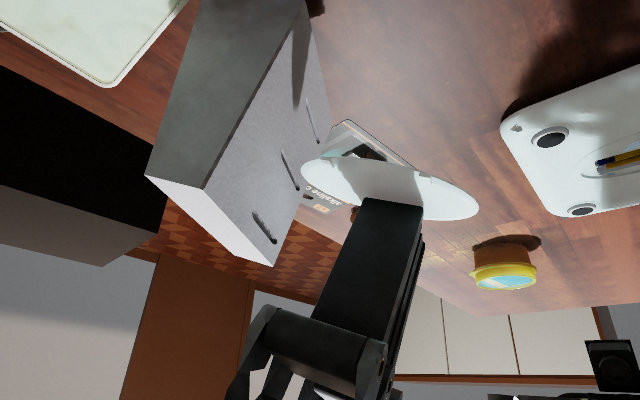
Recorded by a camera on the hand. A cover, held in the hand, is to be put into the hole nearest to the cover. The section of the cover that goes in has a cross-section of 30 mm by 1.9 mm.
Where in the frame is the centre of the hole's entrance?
(290, 172)
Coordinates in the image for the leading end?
(302, 174)
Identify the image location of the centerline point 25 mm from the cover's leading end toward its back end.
(358, 185)
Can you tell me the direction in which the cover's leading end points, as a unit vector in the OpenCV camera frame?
[-0.89, -0.20, 0.41]
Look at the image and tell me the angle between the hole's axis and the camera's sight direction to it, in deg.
66
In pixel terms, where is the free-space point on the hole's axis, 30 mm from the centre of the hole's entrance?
(358, 187)
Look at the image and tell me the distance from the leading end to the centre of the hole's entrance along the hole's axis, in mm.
6
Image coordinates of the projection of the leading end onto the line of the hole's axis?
(304, 175)
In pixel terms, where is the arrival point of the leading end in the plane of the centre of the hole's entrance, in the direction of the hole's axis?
(289, 171)
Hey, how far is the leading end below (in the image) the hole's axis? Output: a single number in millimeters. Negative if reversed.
0
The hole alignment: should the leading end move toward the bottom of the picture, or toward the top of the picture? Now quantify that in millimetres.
0 mm
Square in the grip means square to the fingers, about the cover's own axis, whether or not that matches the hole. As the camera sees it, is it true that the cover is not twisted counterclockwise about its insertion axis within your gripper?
No
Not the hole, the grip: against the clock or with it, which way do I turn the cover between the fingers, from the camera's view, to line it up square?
with
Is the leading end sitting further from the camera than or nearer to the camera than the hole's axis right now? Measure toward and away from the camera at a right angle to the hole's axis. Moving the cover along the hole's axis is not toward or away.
nearer
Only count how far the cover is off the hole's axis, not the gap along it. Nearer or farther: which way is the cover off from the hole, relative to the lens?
Nearer
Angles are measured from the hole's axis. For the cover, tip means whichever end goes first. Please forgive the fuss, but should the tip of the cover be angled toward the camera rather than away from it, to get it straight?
Yes
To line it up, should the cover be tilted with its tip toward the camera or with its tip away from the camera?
Tilt it 6° with its tip toward the camera.
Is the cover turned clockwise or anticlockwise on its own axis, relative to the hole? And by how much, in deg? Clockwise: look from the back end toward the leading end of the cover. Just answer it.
1° anticlockwise
